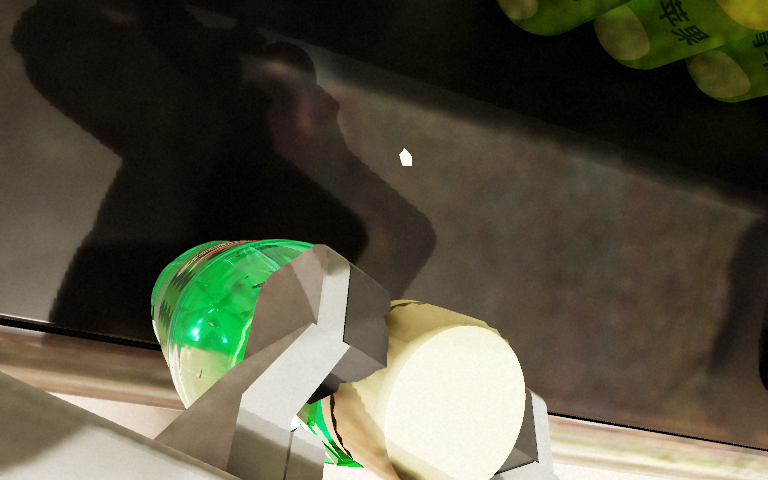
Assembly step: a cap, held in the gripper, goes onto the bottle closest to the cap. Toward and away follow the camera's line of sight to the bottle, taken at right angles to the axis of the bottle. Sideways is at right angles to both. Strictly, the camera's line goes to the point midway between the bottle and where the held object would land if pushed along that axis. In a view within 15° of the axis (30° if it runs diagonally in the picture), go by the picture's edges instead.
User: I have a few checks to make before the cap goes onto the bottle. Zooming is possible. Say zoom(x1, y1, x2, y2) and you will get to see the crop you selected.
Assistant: zoom(210, 170, 520, 480)
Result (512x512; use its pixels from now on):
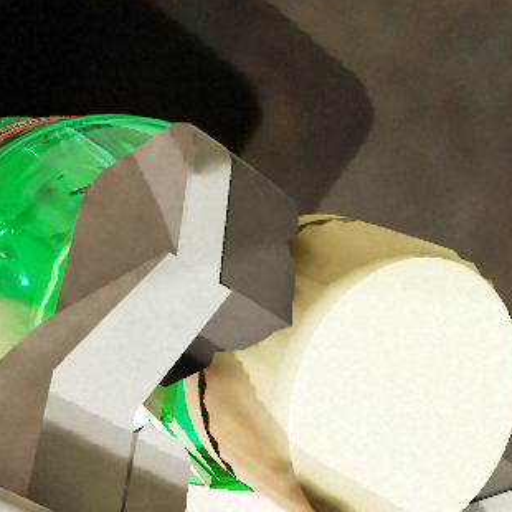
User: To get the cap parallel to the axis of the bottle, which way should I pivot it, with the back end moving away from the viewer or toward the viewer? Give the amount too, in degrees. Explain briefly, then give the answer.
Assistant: If it were straight, the cap would be seen about 23° from end-on
It's seen about 36° from end-on
Its back end leans 36 - 23 = 13° away from the viewer, so its leading end points toward the viewer
So: 13 deg toward
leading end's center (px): [308, 352]
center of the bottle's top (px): [267, 386]
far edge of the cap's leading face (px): [401, 405]
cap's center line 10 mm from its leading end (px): [361, 376]
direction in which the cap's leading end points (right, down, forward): [-0.53, -0.08, 0.85]
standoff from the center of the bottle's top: 6.1 mm
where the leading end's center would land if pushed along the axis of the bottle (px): [289, 342]
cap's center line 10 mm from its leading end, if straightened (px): [343, 369]
